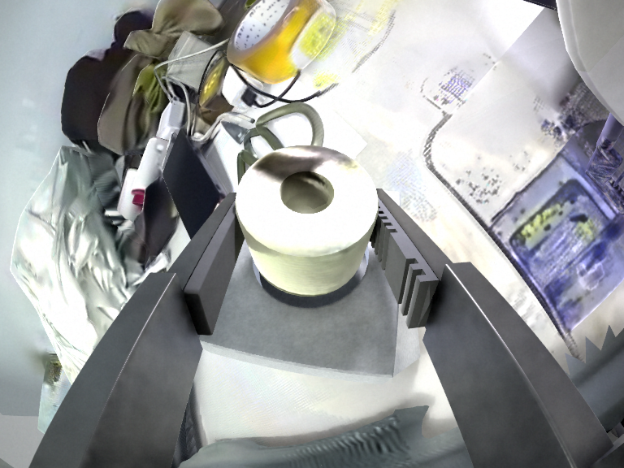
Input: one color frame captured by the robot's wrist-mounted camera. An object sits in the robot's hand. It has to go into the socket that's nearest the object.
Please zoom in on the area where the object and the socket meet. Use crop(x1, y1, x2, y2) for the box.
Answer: crop(210, 160, 410, 360)
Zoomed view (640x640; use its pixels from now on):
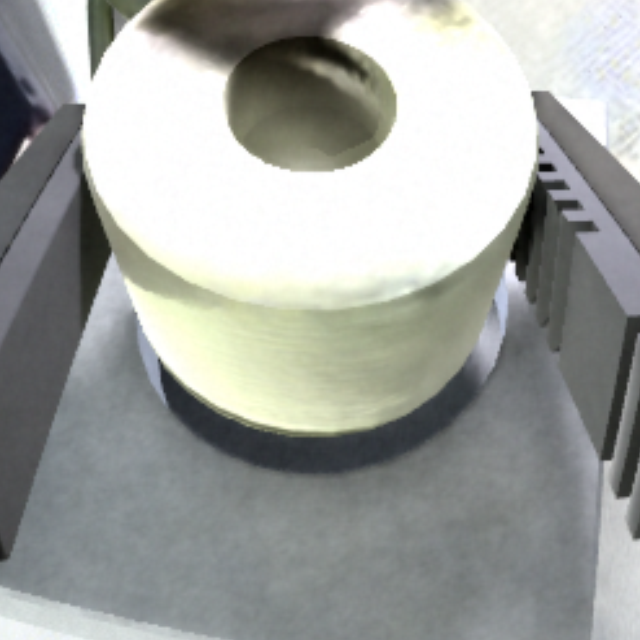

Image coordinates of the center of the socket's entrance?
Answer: (318, 293)

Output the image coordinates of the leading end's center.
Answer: (312, 267)

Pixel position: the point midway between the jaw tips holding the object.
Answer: (307, 151)

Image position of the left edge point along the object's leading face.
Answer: (132, 295)

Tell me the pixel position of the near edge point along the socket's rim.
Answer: (354, 470)

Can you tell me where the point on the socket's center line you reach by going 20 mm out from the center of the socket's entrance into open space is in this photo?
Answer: (298, 192)

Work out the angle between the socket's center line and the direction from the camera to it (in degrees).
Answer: 32

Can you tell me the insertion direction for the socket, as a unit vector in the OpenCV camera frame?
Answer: [0.10, 0.57, 0.81]

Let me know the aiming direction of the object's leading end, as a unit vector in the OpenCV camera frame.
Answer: [-0.01, 0.53, 0.85]

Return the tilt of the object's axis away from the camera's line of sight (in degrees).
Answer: 30

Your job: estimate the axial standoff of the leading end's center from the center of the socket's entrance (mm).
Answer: 5.5

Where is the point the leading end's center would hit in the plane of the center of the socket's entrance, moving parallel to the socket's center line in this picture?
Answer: (317, 292)

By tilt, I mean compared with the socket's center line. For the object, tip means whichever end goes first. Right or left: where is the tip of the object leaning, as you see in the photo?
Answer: left

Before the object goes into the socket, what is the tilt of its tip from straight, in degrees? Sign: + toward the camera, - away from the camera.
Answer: -4°

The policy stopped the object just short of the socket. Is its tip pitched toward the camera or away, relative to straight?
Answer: Its tip is pitched away from the camera.
